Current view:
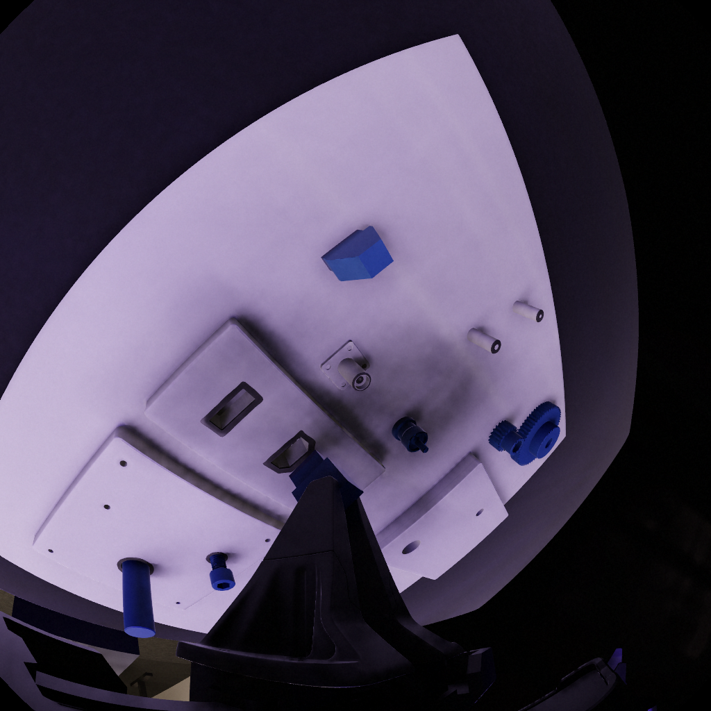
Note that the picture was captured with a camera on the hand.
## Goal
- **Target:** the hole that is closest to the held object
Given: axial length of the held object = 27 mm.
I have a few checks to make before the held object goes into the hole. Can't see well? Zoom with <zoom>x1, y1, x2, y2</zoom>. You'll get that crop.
<zoom>260, 400, 360, 500</zoom>
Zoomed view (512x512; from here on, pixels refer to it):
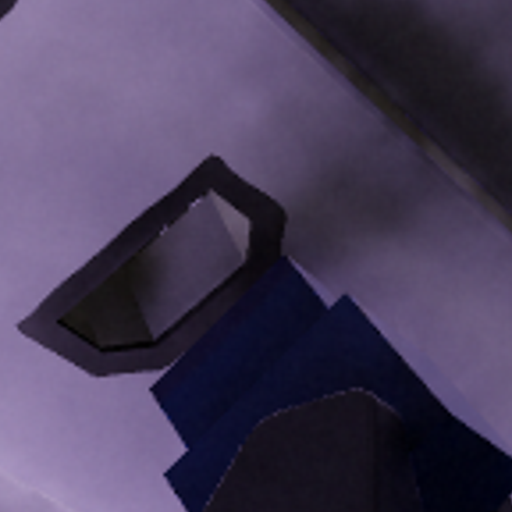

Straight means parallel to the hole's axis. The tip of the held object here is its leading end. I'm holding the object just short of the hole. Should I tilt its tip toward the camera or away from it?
Toward the camera.

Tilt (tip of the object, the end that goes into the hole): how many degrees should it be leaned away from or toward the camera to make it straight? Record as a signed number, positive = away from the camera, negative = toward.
-3°

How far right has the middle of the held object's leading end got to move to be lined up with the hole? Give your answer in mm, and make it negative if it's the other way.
-4

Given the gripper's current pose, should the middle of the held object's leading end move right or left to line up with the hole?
left

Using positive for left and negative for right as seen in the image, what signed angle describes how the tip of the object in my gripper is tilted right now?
6°

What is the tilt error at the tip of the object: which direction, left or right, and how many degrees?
Left, 6°

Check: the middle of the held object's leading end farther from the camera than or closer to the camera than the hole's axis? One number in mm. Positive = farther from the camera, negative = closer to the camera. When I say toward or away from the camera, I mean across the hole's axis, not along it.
2

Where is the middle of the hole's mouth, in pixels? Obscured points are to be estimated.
(168, 281)

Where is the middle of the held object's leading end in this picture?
(244, 343)

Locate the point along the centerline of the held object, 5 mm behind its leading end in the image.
(269, 376)

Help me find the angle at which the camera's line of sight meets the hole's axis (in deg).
43

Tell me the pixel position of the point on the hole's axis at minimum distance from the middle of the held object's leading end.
(198, 343)

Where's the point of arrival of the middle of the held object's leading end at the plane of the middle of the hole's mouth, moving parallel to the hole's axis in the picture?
(213, 281)

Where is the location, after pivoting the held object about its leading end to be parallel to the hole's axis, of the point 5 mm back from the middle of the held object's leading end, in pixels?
(264, 381)
